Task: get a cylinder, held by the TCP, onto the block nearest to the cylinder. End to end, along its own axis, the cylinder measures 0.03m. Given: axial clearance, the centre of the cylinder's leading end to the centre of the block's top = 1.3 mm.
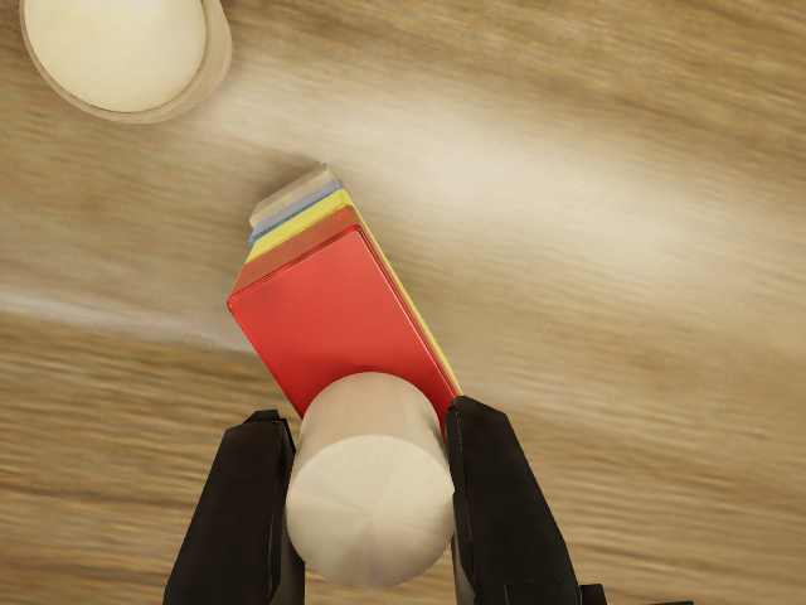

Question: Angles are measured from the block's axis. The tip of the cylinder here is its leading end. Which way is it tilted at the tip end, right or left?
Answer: right

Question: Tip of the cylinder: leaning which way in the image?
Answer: Right

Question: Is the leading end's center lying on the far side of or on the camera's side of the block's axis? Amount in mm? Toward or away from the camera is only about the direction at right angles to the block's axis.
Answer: Far side, 10 mm

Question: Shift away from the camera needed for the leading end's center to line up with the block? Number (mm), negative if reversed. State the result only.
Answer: -10
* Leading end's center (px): (370, 437)
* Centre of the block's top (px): (367, 388)
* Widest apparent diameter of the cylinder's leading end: 140 px
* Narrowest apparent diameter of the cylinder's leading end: 128 px
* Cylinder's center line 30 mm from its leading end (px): (372, 514)
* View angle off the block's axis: 23°
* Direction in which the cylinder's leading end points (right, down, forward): [-0.05, -0.25, 0.97]
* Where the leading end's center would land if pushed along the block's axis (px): (370, 434)
